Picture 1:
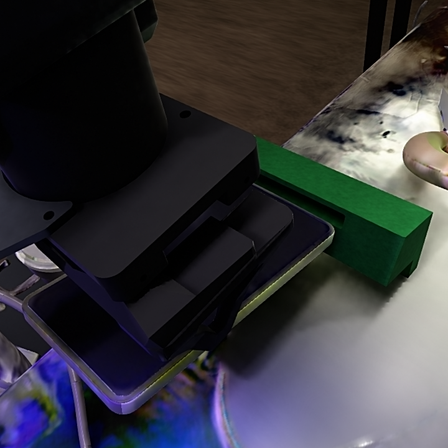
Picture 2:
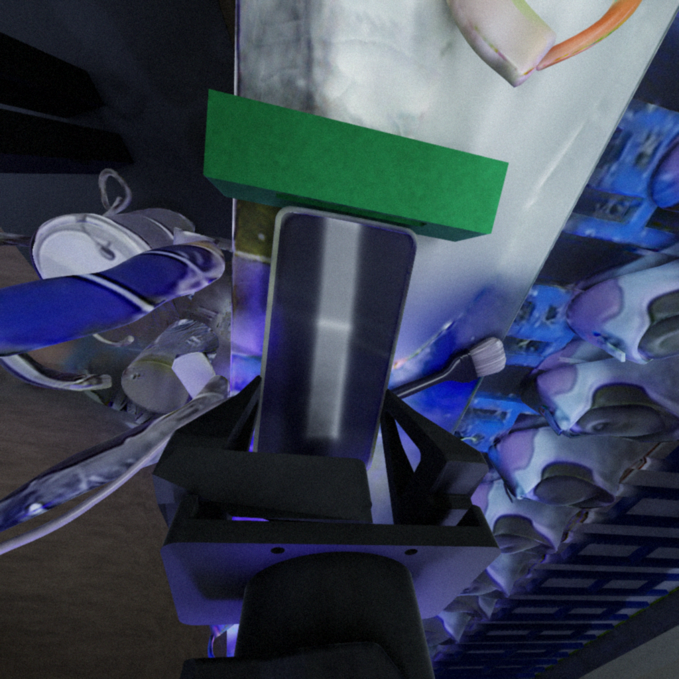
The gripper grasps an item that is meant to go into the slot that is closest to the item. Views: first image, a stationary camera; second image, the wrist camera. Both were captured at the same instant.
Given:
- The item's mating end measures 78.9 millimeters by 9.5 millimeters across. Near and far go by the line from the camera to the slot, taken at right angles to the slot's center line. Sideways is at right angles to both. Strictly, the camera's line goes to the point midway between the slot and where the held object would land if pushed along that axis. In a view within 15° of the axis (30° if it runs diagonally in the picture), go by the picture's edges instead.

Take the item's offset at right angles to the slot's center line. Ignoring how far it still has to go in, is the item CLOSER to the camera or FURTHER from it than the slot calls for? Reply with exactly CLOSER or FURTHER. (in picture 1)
FURTHER
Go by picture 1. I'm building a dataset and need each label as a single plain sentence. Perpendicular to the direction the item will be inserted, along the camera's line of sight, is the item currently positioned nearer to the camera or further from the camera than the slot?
It is positioned further from the camera.
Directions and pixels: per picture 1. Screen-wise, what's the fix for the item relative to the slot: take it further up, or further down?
Take it further up on the screen.
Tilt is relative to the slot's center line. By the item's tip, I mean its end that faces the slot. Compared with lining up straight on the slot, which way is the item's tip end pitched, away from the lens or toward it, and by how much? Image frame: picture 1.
Toward the lens, 2°
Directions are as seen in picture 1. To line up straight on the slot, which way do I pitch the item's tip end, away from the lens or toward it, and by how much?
Away from the lens, 2°
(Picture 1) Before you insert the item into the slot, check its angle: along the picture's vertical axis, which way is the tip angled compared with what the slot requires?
Up
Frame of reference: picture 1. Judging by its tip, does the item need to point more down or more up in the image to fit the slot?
down
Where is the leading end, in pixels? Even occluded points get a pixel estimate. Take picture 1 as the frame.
[284, 204]
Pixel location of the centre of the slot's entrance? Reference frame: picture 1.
[287, 194]
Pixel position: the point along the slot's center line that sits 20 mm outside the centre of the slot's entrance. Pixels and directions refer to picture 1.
[267, 206]
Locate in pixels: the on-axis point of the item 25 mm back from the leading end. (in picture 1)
[259, 221]
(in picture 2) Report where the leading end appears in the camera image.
[351, 217]
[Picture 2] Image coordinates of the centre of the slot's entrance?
[352, 210]
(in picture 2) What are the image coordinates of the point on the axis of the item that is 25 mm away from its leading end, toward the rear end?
[343, 264]
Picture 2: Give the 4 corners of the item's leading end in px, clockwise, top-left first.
[285, 203], [414, 228], [408, 229], [286, 206]
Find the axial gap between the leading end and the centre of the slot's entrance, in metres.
0.002
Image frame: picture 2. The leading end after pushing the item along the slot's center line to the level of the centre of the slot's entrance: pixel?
[351, 213]
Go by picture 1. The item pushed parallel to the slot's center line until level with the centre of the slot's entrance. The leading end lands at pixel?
[286, 203]
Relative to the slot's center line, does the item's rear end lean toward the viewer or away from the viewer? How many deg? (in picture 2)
3° away
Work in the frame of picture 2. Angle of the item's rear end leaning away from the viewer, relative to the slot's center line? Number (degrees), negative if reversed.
3
